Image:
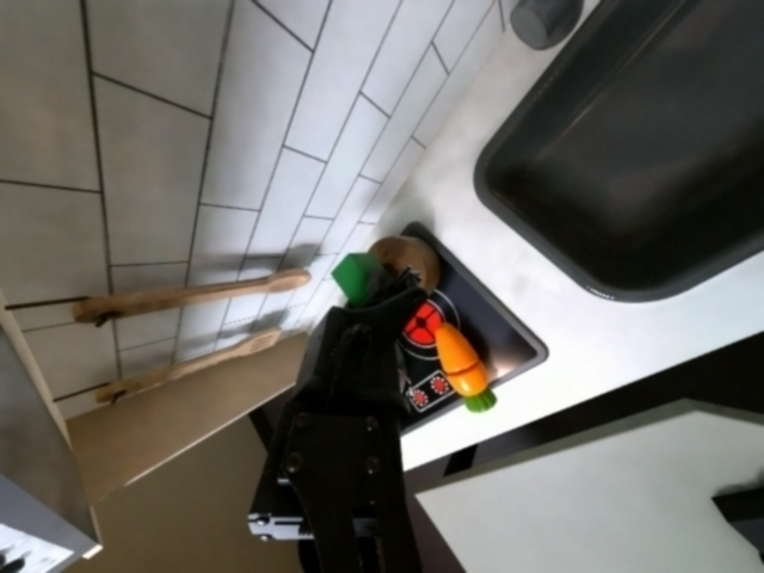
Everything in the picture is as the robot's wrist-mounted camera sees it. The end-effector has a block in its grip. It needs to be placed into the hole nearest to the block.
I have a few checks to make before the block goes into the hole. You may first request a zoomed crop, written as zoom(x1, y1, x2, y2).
zoom(340, 210, 460, 330)
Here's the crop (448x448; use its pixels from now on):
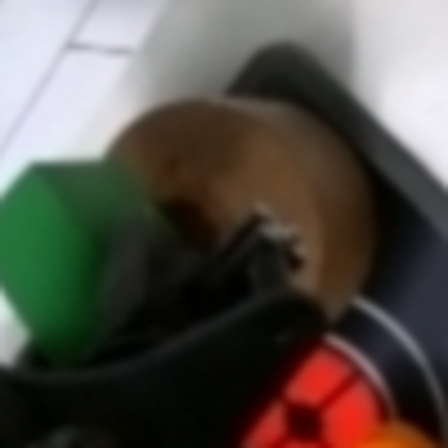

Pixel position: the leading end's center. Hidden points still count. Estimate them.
x=130, y=250

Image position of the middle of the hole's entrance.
x=190, y=240

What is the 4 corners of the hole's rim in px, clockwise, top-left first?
x=174, y=151, x=271, y=260, x=207, y=328, x=118, y=223

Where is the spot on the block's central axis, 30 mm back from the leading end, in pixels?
x=62, y=266

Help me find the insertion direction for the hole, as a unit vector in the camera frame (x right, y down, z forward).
[0.56, -0.17, 0.81]

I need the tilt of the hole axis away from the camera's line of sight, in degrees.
33°

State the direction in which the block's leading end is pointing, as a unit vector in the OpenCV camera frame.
[0.47, -0.16, 0.87]

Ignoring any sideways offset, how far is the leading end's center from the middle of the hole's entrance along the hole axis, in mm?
27.4 mm

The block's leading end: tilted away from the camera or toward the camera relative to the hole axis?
away

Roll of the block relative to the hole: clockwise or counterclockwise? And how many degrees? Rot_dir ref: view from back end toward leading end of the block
clockwise, 6°

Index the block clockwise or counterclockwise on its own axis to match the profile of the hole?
counterclockwise

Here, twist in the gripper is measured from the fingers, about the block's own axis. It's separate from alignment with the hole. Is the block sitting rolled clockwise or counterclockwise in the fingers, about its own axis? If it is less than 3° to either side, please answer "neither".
clockwise
